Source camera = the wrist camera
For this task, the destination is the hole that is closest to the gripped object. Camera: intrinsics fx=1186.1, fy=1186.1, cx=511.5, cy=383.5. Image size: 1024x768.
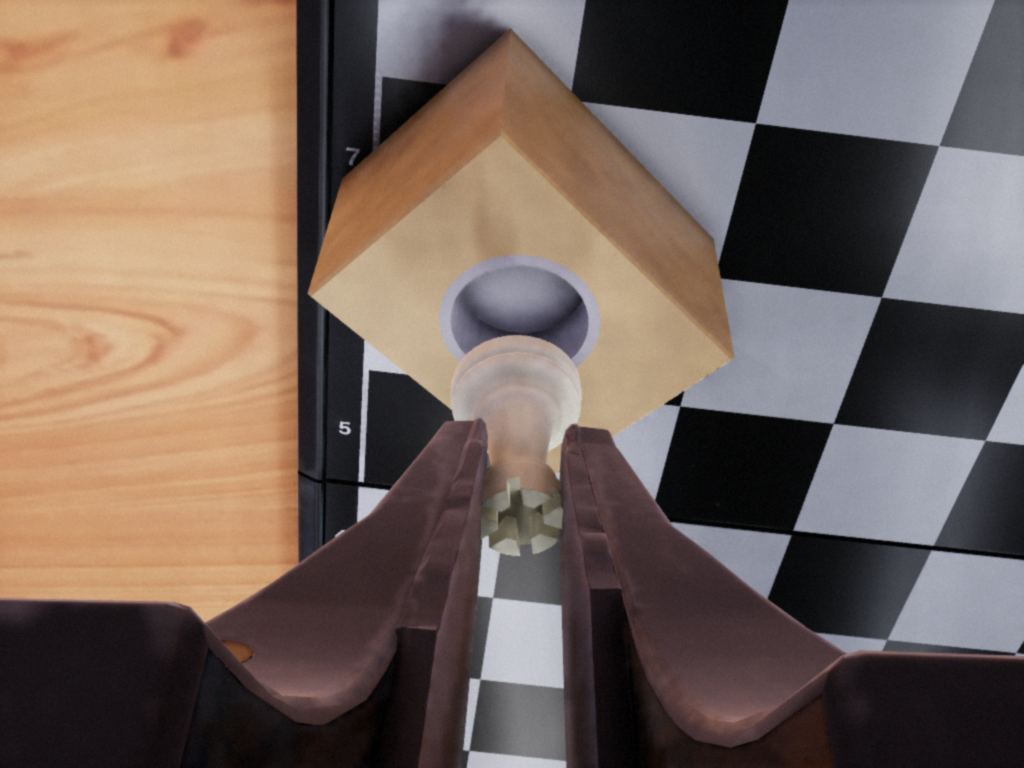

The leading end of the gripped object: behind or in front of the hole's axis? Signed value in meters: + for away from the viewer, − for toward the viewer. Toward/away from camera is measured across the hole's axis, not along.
-0.0047
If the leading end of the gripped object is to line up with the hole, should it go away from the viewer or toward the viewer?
away
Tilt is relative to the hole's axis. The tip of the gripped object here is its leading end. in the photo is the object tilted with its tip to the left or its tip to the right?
left
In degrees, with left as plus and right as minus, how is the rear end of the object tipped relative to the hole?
-3°
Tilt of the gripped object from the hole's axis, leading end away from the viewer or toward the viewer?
away
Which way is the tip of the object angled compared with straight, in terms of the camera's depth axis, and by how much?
Away from the camera, 3°
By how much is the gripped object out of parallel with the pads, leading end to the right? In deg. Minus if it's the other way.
-3
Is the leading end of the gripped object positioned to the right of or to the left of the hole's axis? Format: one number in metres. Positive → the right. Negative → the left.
0.0000
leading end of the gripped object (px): (516, 387)
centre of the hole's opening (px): (519, 323)
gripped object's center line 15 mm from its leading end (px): (518, 456)
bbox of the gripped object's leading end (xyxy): [451, 333, 580, 437]
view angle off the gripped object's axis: 37°
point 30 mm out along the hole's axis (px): (511, 453)
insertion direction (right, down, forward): [0.04, -0.63, 0.78]
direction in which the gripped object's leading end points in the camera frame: [-0.02, -0.60, 0.80]
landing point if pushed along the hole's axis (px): (521, 298)
